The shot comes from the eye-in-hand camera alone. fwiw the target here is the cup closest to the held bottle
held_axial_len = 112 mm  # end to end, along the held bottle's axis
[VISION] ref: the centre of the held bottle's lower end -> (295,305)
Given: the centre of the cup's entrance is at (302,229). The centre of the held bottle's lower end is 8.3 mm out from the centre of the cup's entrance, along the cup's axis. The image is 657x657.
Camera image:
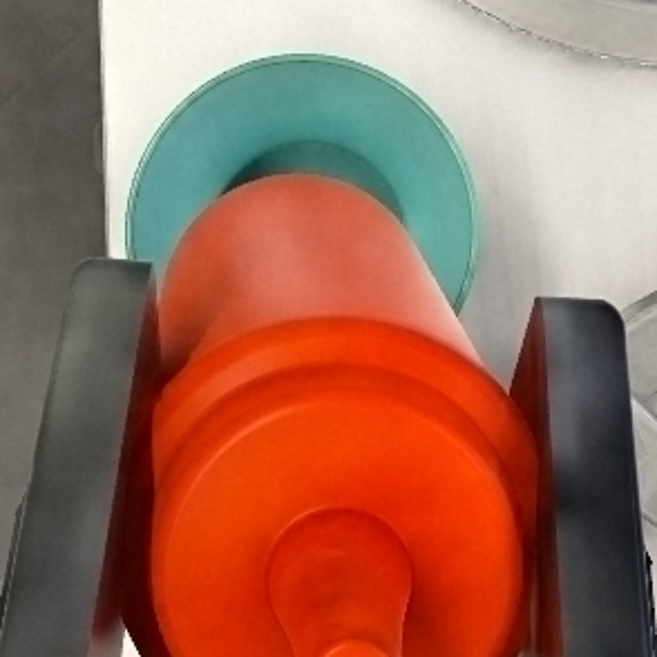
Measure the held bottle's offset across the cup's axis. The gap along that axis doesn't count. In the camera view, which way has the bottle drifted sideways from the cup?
To the left

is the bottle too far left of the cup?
yes

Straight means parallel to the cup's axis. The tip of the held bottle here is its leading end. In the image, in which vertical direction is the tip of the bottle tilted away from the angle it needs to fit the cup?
Up

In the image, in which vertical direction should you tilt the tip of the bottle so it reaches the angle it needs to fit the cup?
Down

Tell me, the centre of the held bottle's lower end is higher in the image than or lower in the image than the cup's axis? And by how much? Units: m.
Lower, 0.0101 m

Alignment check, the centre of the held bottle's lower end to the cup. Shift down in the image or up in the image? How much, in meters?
Up, 0.0101 m

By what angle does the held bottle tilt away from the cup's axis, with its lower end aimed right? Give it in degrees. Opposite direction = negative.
-3

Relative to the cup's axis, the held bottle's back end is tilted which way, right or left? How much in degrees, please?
Right, 3°
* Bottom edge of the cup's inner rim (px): (301,402)
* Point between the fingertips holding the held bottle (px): (343,332)
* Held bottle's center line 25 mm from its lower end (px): (303,351)
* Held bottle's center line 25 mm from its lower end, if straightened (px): (291,308)
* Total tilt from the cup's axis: 12°
